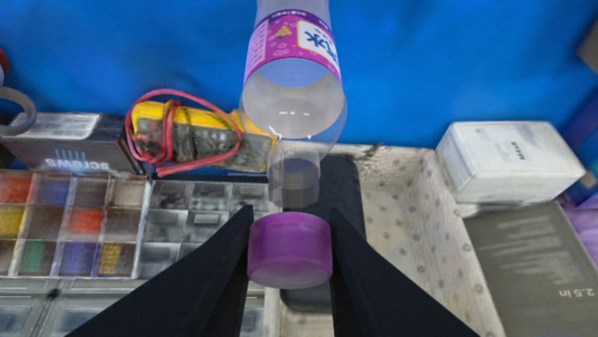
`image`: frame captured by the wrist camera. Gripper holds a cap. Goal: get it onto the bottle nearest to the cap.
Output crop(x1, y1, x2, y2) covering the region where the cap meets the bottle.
crop(180, 110, 390, 320)
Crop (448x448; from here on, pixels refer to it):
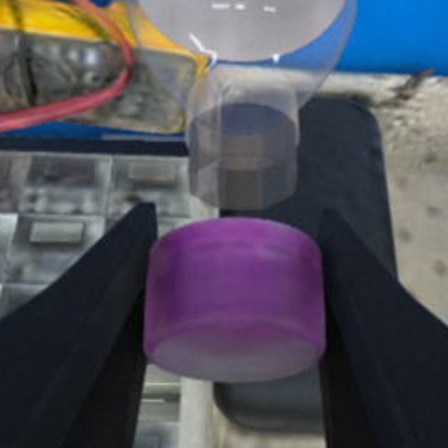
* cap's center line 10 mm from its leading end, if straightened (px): (235, 315)
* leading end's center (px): (235, 259)
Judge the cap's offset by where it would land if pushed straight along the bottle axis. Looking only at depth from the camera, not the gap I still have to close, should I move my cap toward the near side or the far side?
Toward the far side.
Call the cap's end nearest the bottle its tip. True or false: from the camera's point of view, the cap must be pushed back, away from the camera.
True
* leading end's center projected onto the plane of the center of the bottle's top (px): (235, 144)
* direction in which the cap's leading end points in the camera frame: [-0.01, -0.79, 0.61]
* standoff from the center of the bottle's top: 24.5 mm
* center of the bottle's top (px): (242, 183)
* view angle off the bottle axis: 58°
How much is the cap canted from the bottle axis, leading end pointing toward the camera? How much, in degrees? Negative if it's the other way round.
-1
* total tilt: 1°
